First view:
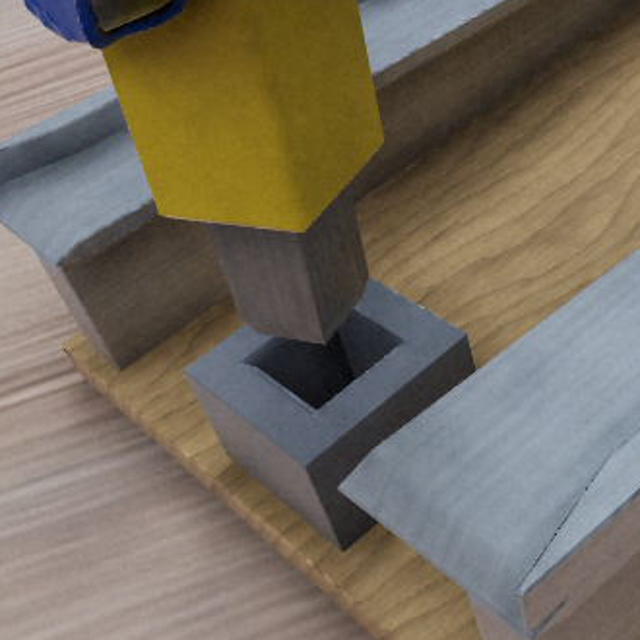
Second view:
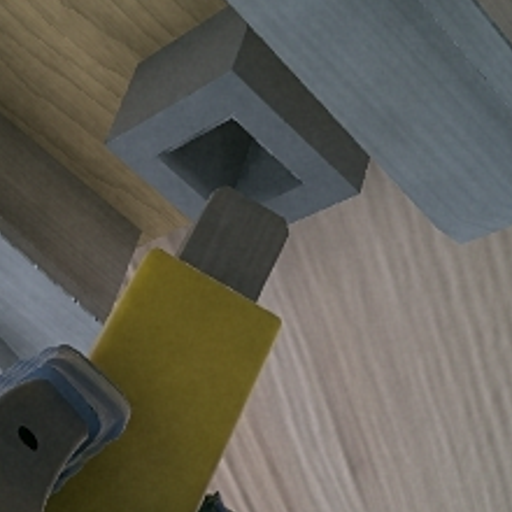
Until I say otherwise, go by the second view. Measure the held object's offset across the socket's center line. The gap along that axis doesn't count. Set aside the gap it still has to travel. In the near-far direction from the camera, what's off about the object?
It's too near the camera.
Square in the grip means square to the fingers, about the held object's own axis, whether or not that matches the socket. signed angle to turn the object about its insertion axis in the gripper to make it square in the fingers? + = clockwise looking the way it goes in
+22°
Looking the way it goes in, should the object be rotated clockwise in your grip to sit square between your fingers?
Yes
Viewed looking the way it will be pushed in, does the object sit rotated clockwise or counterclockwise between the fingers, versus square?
counterclockwise
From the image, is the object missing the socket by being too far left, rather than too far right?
No
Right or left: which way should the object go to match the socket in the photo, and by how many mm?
Left, 4.4 mm
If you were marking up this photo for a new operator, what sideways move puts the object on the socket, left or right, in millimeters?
Left, 4.4 mm
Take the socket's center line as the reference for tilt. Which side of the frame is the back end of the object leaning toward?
Left
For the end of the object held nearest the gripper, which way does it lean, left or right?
left
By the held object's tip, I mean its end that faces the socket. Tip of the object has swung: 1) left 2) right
2
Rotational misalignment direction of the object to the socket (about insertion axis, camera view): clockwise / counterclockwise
counterclockwise
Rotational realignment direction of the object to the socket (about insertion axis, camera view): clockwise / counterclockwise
clockwise
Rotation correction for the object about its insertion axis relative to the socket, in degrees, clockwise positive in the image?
+24
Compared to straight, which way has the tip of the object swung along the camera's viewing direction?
Away from the camera
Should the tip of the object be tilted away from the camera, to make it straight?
No
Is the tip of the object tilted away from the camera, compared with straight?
Yes
